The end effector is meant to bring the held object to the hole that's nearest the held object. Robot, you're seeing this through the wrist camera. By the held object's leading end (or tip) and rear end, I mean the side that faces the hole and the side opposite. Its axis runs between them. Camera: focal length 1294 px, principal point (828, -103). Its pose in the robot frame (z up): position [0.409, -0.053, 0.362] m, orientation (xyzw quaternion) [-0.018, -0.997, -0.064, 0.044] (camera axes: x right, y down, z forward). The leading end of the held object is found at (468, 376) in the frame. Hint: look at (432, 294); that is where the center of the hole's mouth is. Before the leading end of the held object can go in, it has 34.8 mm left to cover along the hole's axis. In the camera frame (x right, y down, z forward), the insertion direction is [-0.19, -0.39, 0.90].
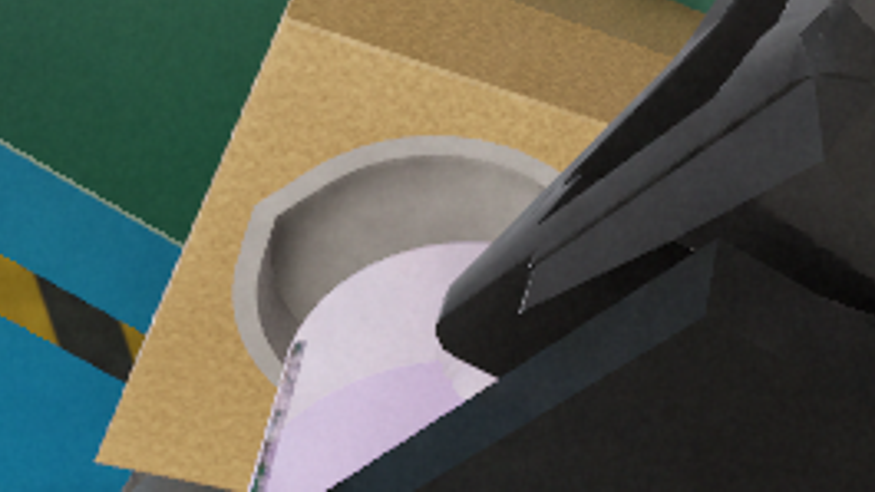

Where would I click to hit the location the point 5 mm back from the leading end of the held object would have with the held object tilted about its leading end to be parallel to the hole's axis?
(467, 396)
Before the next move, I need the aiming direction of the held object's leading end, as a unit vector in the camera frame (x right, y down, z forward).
[-0.17, -0.40, 0.90]
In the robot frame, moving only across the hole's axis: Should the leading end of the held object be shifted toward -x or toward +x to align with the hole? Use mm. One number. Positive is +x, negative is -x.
10.2
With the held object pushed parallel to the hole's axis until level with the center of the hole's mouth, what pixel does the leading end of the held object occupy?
(478, 255)
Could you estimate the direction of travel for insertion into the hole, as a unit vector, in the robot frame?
[0.10, -0.27, -0.96]
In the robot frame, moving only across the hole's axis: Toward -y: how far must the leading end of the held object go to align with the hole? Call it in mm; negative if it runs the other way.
-8.3
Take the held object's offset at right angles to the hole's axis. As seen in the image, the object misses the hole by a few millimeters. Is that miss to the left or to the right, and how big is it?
To the right, 8.5 mm
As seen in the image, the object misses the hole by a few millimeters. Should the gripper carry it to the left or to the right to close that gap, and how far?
To the left, 8.5 mm
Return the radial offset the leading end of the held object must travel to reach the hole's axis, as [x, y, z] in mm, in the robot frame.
[10.2, 8.3, -1.3]
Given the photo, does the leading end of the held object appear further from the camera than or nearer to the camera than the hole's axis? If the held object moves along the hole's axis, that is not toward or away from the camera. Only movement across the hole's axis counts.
Nearer
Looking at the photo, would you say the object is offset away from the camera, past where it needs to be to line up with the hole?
No
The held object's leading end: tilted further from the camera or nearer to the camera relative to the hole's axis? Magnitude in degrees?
Nearer, 1.1°
